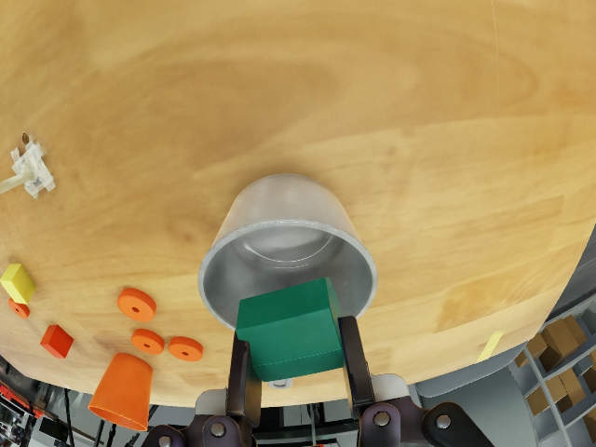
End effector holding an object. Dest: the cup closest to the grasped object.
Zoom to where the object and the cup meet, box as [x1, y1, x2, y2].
[170, 70, 510, 410]
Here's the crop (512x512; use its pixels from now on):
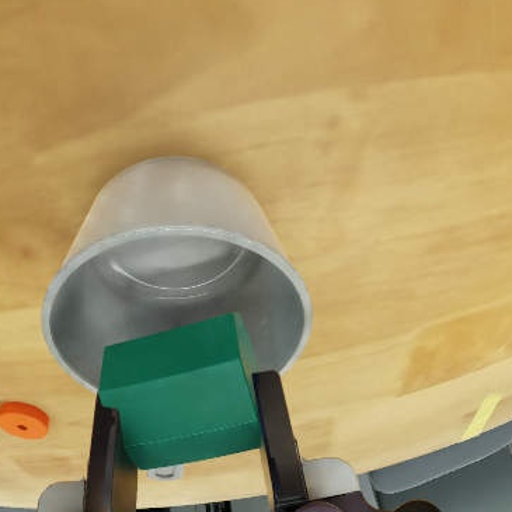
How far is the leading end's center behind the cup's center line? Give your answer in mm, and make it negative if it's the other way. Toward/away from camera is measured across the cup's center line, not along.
-0.1
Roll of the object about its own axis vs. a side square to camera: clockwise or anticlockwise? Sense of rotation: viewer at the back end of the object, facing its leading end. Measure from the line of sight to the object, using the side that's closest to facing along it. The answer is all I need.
Anticlockwise
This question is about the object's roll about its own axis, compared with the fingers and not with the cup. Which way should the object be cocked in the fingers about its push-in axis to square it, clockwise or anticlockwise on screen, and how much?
clockwise, 12.5°
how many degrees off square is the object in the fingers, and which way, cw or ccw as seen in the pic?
12.5° ccw
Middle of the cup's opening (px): x=177, y=341
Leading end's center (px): x=188, y=343
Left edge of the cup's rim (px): x=52, y=342
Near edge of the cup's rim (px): x=172, y=235
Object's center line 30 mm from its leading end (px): x=192, y=426
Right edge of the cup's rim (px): x=302, y=334
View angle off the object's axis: 49.0°
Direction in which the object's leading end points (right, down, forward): [-0.05, -0.55, 0.83]
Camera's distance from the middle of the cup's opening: 13.4 cm
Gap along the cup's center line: 1.2 mm
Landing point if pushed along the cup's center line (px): x=188, y=340
